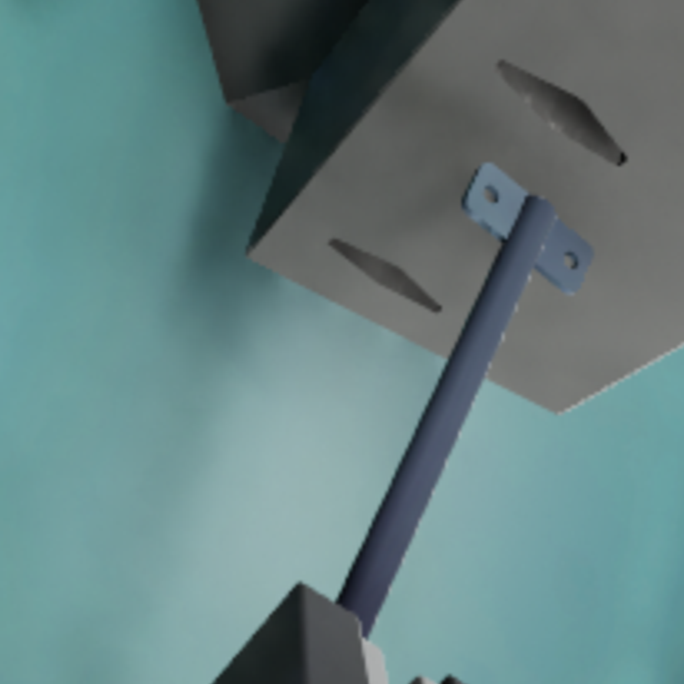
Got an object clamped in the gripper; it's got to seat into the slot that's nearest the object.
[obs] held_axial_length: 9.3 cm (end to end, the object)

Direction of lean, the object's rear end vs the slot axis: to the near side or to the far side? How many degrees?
0.6 degrees to the near side

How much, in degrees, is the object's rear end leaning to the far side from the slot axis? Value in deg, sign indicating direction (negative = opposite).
-0.6

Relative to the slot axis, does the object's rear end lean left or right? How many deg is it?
8.1 degrees left

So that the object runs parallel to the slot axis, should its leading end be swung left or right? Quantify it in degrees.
8.1 degrees left

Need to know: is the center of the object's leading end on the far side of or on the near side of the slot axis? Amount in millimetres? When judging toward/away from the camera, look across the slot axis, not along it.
3.9 mm to the far side

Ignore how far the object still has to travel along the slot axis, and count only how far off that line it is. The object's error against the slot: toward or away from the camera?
Away

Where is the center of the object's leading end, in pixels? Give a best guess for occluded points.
[540, 205]

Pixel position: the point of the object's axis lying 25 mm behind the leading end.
[465, 370]

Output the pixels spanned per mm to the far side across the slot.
5.6

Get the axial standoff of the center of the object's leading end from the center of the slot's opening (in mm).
11.4

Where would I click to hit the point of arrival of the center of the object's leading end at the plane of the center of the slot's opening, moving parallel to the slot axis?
[559, 133]

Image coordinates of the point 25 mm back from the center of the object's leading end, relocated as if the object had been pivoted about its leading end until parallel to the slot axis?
[495, 381]

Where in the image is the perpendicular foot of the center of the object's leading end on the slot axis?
[545, 185]
